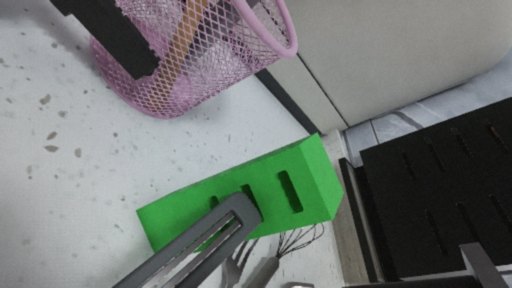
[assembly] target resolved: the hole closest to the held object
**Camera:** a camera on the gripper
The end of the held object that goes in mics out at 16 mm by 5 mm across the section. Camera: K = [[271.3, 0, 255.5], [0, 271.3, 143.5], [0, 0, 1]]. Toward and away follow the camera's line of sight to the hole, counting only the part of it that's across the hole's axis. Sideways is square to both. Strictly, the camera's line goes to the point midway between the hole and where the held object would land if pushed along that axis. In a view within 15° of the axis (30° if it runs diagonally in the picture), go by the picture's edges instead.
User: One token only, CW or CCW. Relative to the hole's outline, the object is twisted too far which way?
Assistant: CCW
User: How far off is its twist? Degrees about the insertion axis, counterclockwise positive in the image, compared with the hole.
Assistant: +14
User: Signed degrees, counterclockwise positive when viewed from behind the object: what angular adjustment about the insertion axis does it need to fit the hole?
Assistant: -14
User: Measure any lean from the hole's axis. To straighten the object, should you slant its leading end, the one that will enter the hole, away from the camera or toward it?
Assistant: away
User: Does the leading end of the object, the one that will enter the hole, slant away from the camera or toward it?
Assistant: toward
